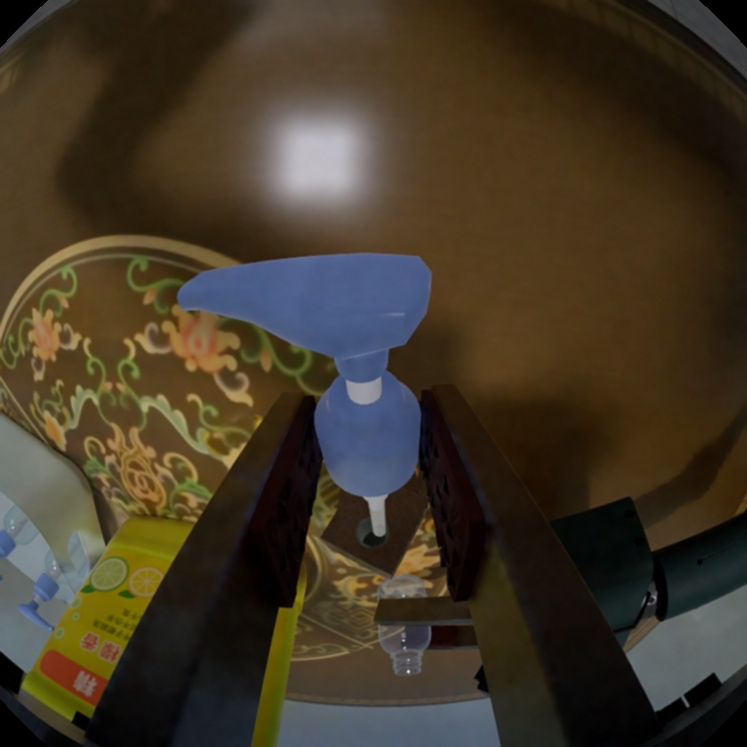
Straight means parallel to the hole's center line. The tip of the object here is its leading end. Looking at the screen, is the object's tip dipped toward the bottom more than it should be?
Yes
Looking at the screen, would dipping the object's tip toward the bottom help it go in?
No
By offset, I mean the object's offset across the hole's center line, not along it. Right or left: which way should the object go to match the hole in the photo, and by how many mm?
Left, 2.6 mm
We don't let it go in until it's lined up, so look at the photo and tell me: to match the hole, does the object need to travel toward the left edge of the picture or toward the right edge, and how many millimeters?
Toward the left edge, 2.6 mm
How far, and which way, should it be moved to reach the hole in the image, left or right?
2.6 mm left
